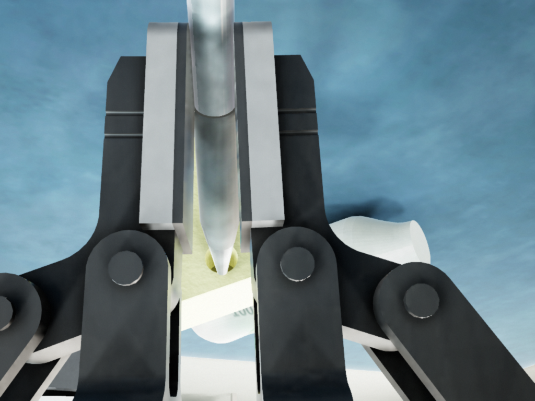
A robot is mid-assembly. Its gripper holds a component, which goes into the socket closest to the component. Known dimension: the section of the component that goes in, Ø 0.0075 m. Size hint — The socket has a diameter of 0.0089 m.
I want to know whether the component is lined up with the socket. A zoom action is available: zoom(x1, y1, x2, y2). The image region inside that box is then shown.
zoom(150, 200, 310, 360)
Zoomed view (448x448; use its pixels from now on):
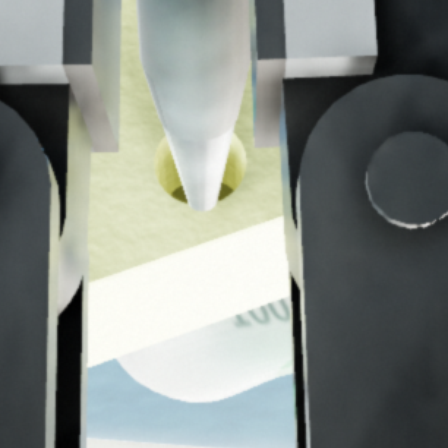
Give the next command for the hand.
Tilt the component's rear end 15° toward the viewer, pivoting on its leading end. Move the component 0.0043 m away from the viewer. Then push it straight in.
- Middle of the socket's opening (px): [200, 162]
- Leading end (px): [202, 199]
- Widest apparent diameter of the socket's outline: 93 px
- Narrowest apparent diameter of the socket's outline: 84 px
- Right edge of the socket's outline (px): [246, 159]
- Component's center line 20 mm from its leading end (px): [196, 57]
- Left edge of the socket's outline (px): [153, 165]
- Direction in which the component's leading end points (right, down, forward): [-0.03, 0.70, 0.72]
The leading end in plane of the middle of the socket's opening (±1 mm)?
Yes
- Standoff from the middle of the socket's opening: 0.0009 m
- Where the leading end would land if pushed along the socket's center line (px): [202, 203]
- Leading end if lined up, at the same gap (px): [200, 158]
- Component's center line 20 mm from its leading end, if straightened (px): [197, 107]
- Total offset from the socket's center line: 0.0043 m
